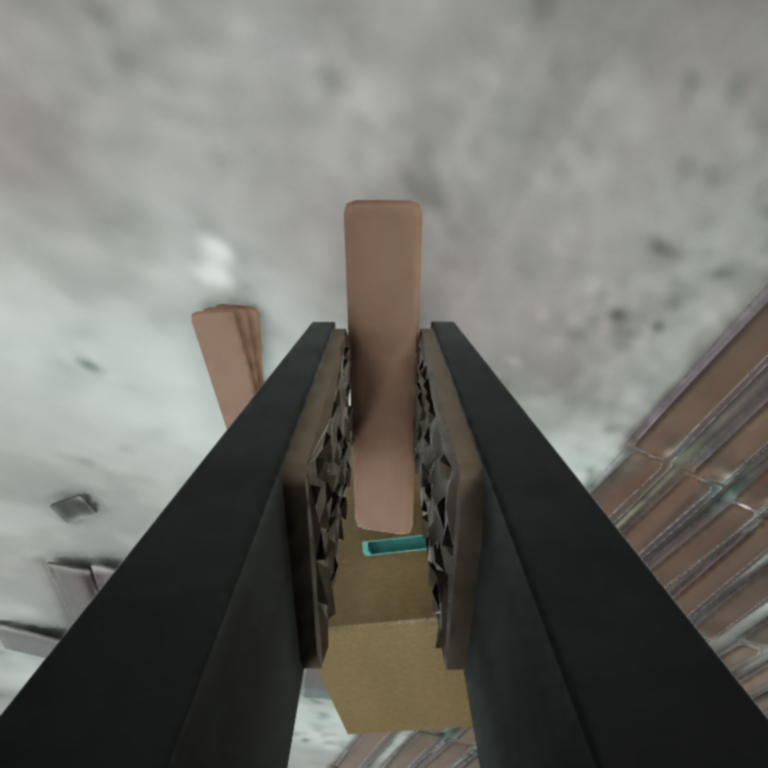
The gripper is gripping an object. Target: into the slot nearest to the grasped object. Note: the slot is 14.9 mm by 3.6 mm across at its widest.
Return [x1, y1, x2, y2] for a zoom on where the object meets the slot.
[210, 330, 510, 630]
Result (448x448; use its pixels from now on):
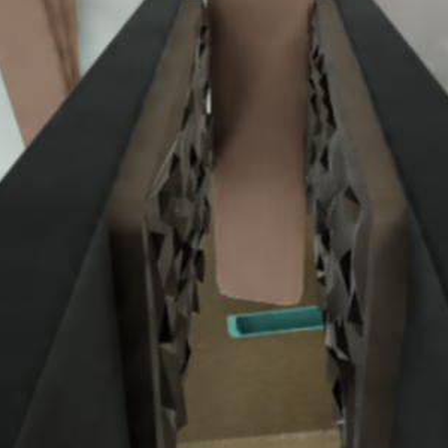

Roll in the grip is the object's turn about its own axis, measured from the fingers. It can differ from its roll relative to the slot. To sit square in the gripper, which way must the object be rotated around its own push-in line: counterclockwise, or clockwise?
It must be rotated counterclockwise, by 11 degrees.

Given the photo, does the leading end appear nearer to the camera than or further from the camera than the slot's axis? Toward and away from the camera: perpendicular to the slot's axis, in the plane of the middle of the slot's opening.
Nearer

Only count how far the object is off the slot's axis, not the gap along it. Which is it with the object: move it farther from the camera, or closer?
Move it farther from the camera, 4.5 mm.

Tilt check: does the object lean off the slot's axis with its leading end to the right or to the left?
Left

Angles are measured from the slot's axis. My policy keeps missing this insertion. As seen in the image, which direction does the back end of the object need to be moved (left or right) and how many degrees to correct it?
Left, 11 degrees

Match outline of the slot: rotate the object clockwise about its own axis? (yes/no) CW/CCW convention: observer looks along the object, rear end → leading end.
No

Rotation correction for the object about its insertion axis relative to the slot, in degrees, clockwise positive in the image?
-9

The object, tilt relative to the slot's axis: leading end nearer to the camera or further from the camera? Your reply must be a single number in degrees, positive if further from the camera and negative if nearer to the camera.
-3

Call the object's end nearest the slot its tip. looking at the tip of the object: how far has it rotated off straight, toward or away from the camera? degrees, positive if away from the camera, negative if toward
-3°
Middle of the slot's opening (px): [281, 321]
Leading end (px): [258, 301]
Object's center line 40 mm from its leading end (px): [257, 40]
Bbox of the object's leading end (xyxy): [218, 293, 299, 308]
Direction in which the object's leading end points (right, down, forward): [0.00, 0.91, 0.42]

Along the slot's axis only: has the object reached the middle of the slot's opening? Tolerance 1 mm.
No
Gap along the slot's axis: 10.3 mm
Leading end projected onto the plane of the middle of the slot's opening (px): [271, 348]
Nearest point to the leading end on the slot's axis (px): [269, 274]
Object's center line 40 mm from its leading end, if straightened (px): [193, 58]
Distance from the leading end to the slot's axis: 5.2 mm
